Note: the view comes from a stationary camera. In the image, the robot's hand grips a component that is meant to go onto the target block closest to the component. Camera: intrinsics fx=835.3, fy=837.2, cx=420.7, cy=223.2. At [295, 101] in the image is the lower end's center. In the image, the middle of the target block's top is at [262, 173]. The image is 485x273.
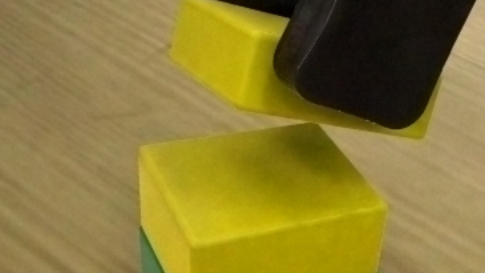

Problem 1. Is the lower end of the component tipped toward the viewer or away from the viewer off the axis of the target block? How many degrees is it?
toward, 19°
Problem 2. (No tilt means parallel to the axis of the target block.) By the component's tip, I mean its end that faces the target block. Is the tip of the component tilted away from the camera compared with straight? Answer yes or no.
no
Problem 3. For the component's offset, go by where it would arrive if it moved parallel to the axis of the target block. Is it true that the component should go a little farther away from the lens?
No
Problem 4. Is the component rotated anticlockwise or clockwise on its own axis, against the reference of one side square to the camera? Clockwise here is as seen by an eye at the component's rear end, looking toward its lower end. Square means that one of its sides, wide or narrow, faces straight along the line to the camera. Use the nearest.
anticlockwise
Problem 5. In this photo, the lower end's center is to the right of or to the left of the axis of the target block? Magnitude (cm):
right, 0.43 cm
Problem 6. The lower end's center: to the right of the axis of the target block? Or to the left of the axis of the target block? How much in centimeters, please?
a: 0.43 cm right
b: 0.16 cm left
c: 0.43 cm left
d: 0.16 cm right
a
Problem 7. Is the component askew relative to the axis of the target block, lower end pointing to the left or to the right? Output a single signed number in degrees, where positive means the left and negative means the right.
10
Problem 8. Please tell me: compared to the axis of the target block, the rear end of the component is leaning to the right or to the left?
right
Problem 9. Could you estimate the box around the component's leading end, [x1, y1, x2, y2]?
[166, 60, 426, 142]
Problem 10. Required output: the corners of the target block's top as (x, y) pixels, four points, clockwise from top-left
[135, 143], [317, 118], [392, 204], [191, 245]
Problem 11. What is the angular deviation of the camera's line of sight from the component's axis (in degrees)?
80°
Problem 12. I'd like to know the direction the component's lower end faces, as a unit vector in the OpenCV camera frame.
[-0.29, 0.92, 0.26]
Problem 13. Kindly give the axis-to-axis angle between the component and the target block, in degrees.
21°
